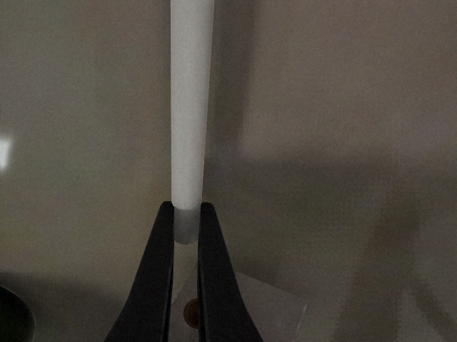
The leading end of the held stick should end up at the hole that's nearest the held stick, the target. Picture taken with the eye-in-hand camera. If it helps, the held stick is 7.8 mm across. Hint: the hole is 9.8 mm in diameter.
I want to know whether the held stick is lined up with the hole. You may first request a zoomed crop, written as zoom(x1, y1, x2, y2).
zoom(70, 110, 290, 330)
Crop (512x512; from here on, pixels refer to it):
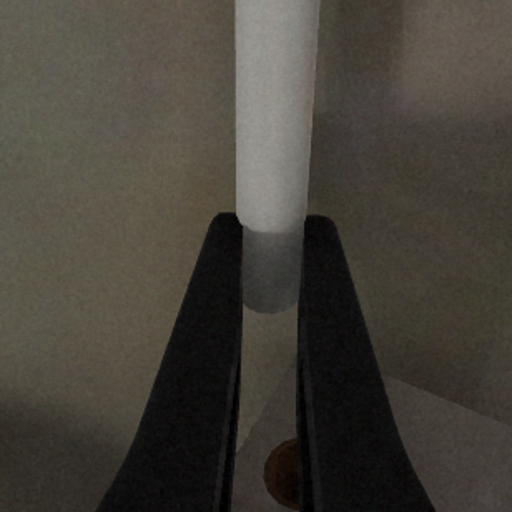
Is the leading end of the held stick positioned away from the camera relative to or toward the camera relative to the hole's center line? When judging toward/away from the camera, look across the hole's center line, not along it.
Away
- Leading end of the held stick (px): [269, 291]
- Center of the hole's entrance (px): [303, 472]
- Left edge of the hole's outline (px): [269, 472]
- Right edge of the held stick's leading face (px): [301, 292]
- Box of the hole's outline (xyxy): [269, 442, 337, 504]
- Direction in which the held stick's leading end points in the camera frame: [-0.08, 0.72, 0.69]
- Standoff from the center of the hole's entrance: 38 mm
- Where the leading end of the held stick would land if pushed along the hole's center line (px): [267, 452]
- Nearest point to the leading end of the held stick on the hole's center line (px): [313, 313]
